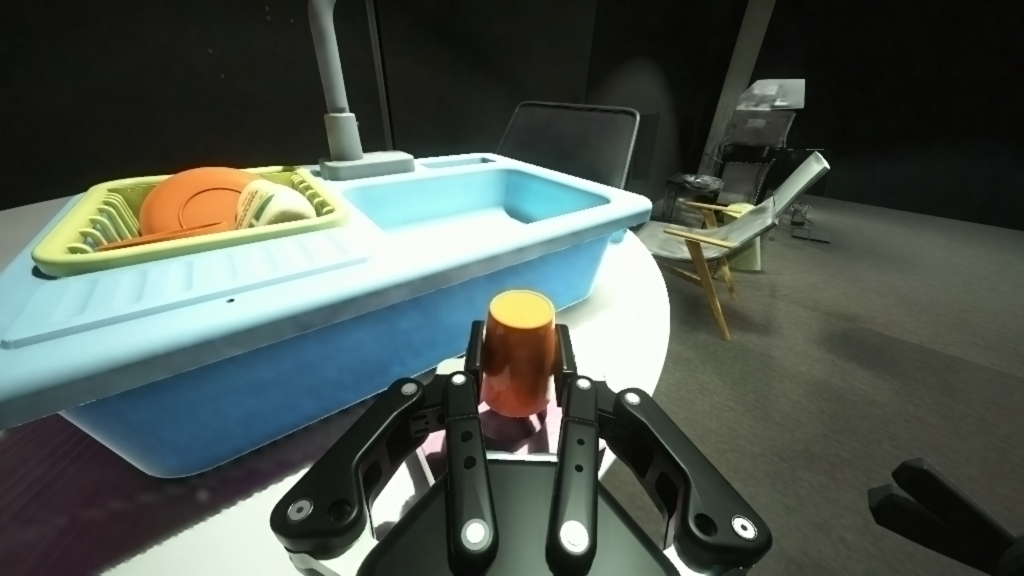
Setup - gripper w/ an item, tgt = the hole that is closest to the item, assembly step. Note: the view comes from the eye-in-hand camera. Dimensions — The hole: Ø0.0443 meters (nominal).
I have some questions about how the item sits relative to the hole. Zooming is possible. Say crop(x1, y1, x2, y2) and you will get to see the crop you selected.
crop(400, 260, 620, 480)
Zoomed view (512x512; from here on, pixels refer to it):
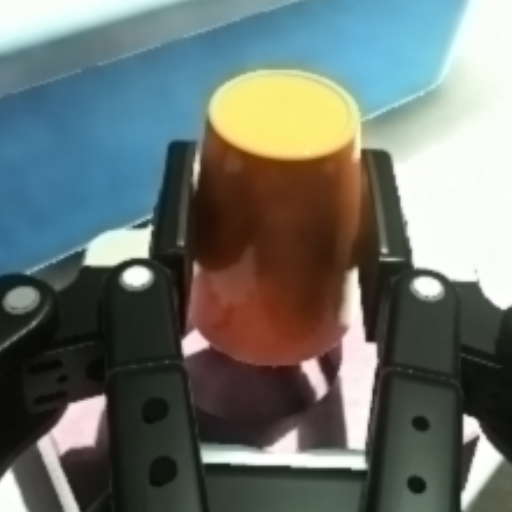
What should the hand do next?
Move the item 0.004 m left. Then guide it straight in.
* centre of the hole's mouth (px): (252, 341)
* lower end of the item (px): (270, 294)
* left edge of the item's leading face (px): (185, 288)
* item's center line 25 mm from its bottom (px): (276, 214)
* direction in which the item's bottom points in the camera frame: [-0.04, 0.85, 0.53]
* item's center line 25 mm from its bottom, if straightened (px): (275, 212)
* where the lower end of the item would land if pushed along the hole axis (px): (268, 343)
